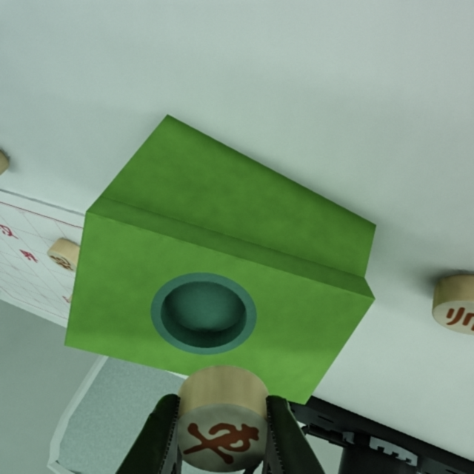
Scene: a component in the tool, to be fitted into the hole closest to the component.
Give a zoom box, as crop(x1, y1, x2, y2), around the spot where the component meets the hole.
crop(110, 234, 350, 474)
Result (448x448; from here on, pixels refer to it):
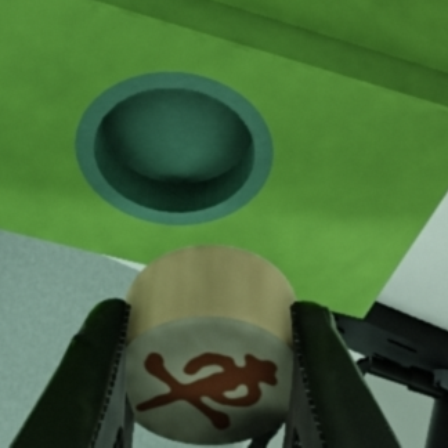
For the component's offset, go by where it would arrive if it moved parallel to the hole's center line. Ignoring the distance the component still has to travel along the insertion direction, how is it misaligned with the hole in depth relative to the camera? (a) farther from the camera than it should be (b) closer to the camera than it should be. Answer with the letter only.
a
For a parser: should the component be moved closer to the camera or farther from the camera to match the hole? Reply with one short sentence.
It should be moved closer to the camera.
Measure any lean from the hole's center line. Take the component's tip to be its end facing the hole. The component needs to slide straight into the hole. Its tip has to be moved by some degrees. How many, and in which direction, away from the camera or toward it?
4 degrees, toward the camera.
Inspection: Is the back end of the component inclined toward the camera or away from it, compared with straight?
The back end is inclined 4° toward the camera.
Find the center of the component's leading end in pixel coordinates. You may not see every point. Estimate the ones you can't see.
(211, 306)
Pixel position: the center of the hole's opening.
(174, 153)
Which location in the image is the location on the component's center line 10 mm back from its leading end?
(209, 368)
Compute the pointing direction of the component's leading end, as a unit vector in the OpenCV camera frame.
[0.00, -0.42, 0.91]
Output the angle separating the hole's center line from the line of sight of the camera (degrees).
41°
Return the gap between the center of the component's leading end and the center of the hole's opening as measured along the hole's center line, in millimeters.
24 mm
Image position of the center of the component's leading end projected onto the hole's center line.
(158, 270)
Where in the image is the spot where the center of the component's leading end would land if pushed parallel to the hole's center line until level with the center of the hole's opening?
(217, 187)
